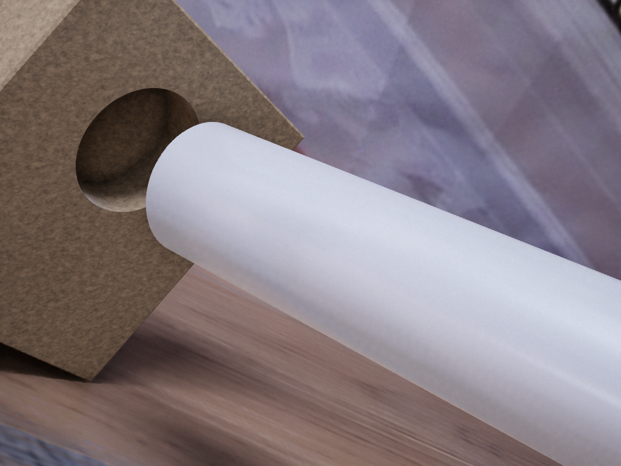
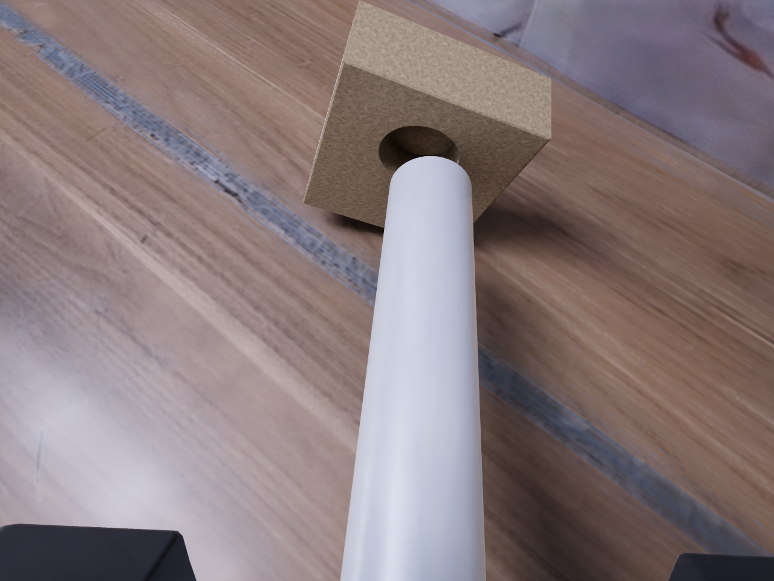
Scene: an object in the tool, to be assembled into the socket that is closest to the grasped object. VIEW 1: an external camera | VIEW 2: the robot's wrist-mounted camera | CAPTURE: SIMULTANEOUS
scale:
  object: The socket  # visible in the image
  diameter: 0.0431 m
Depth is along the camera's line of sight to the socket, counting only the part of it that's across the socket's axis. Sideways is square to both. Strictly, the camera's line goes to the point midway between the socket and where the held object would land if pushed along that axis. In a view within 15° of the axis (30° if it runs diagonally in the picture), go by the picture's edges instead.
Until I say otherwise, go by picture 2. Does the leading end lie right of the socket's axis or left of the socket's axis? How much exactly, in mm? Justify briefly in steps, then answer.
Leading end at (430, 188), socket at (418, 156)
Gap along the axis ≈ 21.1 mm
Pushed straight in, it lands at (434, 156)
Its miss has a component of 16.1 px right
Scale that way ≈ 1.89 px/mm
Offset = 16.1 / 1.89 = 8.5 mm
Answer: right, 8.5 mm
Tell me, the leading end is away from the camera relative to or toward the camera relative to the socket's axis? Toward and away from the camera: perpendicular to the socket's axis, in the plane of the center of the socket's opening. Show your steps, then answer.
Picture 2: leading end at (430, 188), socket at (418, 156)
Picture 1: leading end at (197, 186), socket at (140, 151)
Let g be the gap along the axis, d the offset away from picture 2's camera, and s the offset to the right in picture 2
s ≈ 8.5 mm
In picture 2 it looks 14.6 mm out along the axis: 0.74 g + 0.67 d - 0.01 s = 14.6
In picture 1 it looks -4.3 mm across the axis (down is positive): 0.94 d - 0.35 s = -4.3
Solving: g = 21.1 mm, d = -1.4 mm
Answer: toward
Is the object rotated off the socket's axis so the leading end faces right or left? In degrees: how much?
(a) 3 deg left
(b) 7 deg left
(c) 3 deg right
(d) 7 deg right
a
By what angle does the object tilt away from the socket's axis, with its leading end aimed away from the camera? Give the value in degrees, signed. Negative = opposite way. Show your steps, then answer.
If it were straight, the object would be seen about 51° from end-on
It's seen about 39° from end-on
Its rear end leans 51 - 39 = 12° toward the camera, so its leading end points away from the camera
Answer: 12
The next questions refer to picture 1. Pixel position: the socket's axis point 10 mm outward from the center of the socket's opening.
(156, 167)
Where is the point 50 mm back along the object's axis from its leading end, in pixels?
(317, 243)
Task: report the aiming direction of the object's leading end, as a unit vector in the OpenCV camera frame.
[-0.72, -0.33, 0.61]
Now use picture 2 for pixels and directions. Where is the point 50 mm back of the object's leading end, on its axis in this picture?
(427, 261)
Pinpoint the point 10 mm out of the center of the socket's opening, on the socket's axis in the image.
(416, 170)
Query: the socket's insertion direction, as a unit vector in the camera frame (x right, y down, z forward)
[0.15, -0.89, 0.44]
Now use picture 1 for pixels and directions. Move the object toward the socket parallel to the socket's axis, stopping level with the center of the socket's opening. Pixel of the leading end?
(162, 154)
